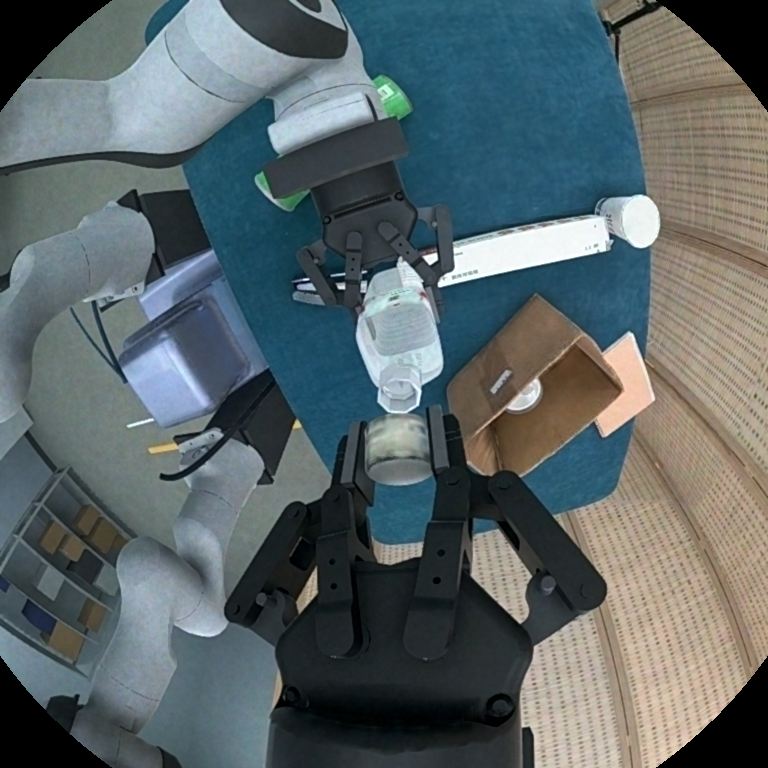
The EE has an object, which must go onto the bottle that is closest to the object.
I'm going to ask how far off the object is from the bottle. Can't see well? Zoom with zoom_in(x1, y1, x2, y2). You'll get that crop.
zoom_in(280, 300, 490, 510)
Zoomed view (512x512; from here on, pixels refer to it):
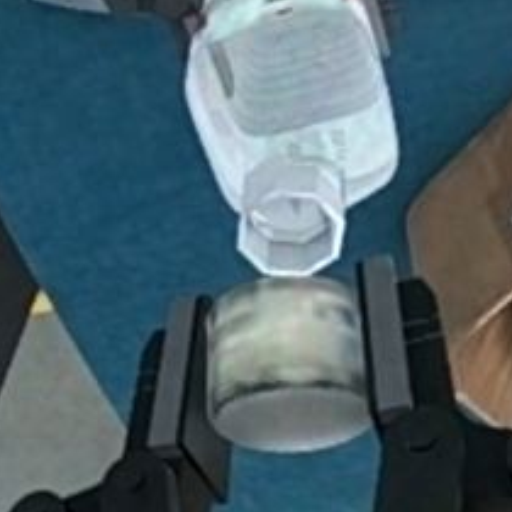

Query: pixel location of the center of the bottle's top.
(290, 235)

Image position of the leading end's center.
(289, 322)

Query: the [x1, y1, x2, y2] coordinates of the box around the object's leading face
[206, 274, 372, 363]

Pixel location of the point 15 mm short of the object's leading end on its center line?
(293, 390)

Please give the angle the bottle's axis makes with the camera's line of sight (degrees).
35

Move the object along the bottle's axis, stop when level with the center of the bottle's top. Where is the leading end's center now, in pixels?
(289, 213)

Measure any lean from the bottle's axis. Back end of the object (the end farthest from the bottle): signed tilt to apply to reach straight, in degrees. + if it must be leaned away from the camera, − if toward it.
-17°

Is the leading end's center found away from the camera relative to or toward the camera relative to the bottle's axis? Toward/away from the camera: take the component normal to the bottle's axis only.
Toward

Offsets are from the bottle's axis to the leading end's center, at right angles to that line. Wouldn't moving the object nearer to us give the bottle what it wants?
No

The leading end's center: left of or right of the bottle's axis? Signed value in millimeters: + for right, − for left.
0
